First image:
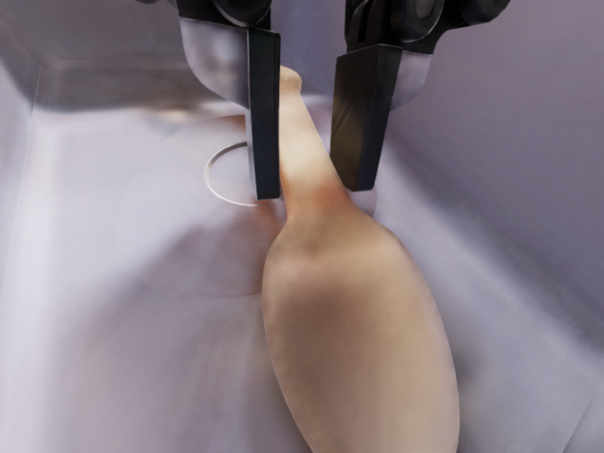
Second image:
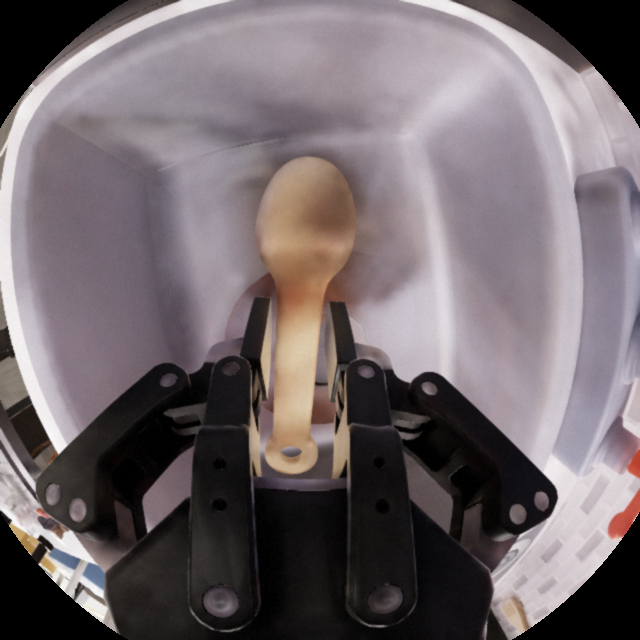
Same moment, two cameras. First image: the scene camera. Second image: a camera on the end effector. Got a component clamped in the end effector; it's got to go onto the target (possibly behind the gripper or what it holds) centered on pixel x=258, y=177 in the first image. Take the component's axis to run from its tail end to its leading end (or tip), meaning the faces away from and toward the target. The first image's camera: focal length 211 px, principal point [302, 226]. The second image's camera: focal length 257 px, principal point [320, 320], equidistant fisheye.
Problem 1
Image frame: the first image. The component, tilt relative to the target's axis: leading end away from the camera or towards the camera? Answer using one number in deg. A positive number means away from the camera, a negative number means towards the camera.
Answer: 0
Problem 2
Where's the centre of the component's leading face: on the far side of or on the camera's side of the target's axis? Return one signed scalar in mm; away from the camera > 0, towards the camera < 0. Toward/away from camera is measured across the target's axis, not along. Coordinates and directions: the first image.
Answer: 1
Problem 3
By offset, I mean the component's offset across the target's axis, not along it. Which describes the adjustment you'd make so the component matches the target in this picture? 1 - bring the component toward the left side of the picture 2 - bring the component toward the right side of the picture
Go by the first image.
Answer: 1
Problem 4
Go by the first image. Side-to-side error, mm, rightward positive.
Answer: 19 mm
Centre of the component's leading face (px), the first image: [308, 178]
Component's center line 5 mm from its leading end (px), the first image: [310, 168]
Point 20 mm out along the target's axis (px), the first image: [257, 126]
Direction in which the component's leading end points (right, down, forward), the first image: [-0.15, 0.56, 0.81]
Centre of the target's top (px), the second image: [330, 340]
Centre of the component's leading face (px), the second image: [292, 330]
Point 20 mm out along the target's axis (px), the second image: [337, 353]
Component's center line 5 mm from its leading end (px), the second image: [292, 332]
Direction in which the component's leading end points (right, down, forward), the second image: [-0.10, -0.19, 0.98]
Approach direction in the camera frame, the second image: [-0.10, -0.20, 0.98]
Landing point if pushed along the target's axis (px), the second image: [292, 328]
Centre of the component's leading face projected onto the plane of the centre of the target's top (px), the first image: [307, 182]
